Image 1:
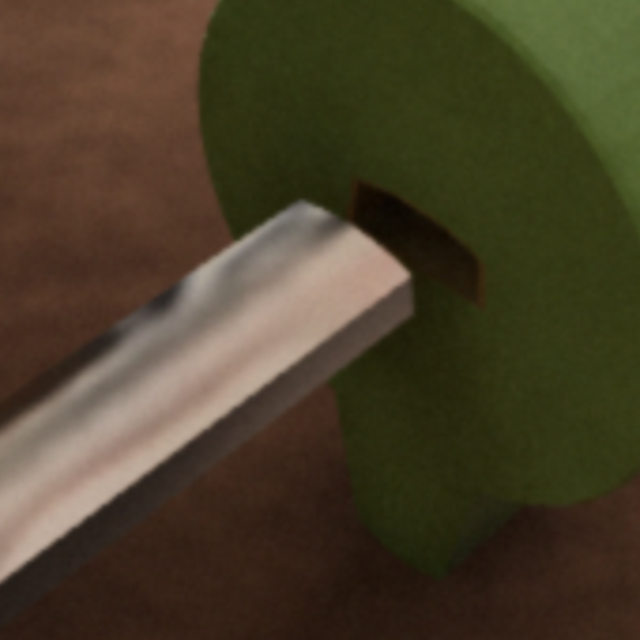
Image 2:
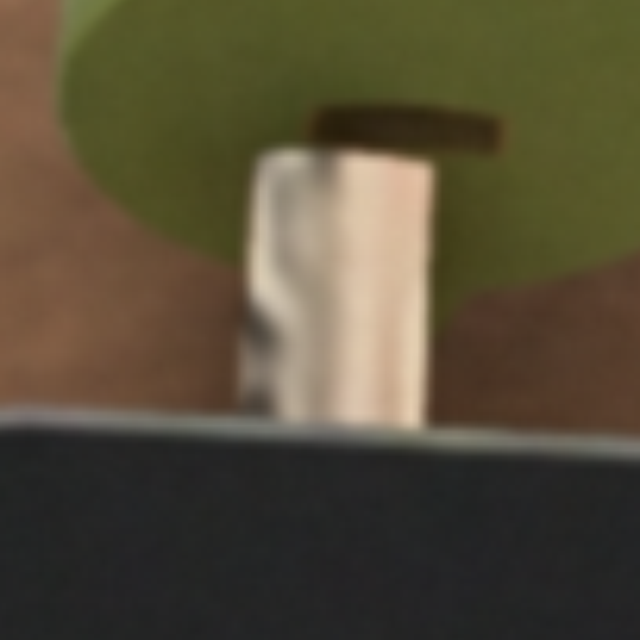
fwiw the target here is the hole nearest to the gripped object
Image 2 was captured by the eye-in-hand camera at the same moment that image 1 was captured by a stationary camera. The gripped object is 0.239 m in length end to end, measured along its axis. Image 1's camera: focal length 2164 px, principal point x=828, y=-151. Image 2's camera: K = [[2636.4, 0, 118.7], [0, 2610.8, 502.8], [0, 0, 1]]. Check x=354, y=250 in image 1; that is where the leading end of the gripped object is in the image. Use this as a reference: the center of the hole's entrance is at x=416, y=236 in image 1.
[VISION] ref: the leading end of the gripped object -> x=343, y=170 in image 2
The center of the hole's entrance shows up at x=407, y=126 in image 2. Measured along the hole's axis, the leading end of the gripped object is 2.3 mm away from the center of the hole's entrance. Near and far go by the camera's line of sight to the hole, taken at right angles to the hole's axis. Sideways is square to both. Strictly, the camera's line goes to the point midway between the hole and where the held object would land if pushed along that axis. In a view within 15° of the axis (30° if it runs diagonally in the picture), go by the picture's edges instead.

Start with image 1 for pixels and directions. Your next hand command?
Move the gripped object 2.0 mm down in the image and 4.7 mm toward the camera. Then push it straight in.
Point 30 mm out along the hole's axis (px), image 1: x=112, y=458
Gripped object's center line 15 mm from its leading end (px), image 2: x=334, y=354
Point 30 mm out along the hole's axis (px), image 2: x=396, y=505
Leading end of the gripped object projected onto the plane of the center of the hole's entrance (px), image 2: x=344, y=142
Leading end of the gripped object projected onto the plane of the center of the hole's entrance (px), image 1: x=375, y=235
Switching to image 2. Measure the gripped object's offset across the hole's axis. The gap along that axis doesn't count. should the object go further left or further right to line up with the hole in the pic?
further right
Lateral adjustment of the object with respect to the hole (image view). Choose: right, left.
Right
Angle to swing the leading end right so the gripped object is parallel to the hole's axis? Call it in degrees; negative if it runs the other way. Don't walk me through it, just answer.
0
